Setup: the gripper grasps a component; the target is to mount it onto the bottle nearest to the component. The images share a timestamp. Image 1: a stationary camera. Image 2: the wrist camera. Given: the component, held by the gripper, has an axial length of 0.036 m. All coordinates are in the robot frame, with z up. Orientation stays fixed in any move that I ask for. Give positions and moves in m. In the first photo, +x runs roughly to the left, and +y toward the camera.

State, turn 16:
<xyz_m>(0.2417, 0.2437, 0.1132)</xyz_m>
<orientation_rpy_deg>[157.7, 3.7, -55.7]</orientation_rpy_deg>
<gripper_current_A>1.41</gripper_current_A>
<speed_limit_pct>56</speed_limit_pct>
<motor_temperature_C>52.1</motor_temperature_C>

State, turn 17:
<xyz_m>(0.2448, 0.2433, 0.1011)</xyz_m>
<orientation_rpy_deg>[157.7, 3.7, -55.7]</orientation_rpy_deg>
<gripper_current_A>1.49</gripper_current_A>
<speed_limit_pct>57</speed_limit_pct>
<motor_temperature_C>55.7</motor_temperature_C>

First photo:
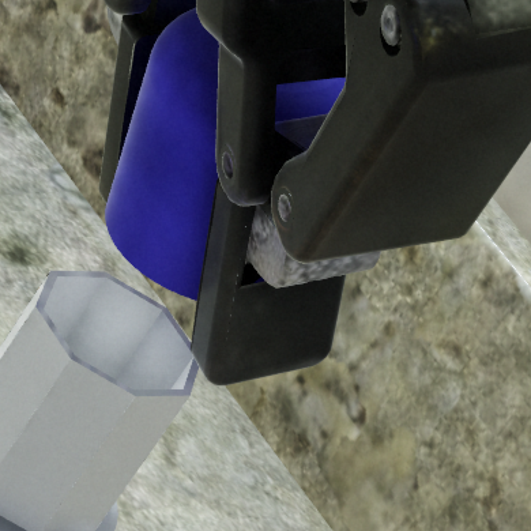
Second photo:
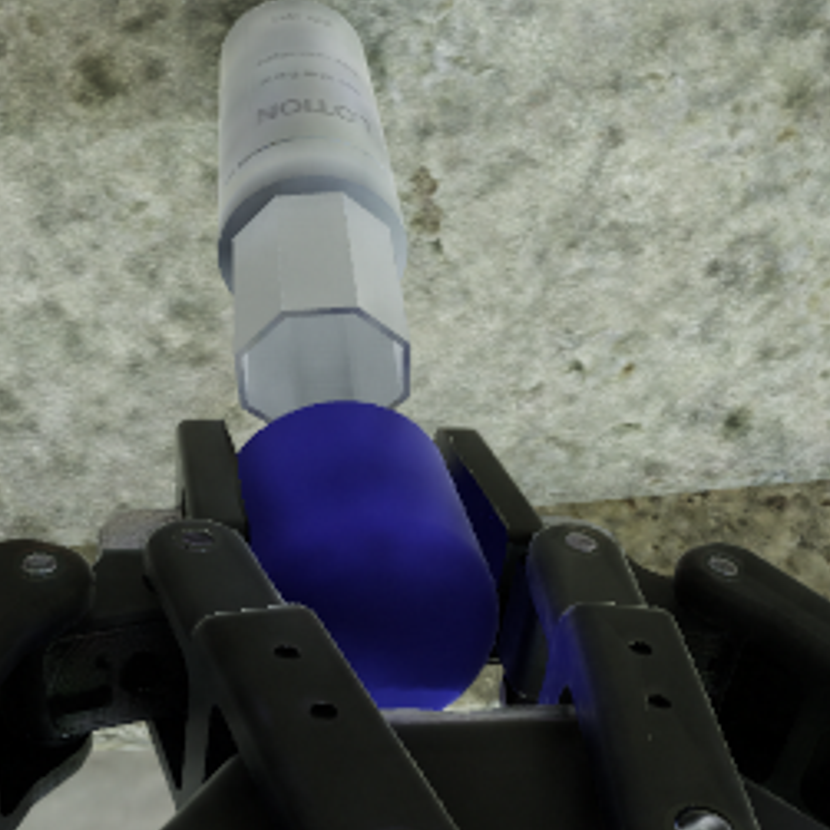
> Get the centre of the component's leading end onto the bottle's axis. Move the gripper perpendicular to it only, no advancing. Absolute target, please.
(0.2496, 0.2485, 0.1011)
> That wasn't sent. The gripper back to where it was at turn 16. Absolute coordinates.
(0.2417, 0.2437, 0.1132)
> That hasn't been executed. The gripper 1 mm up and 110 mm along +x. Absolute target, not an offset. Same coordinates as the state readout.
(0.3548, 0.2433, 0.1021)
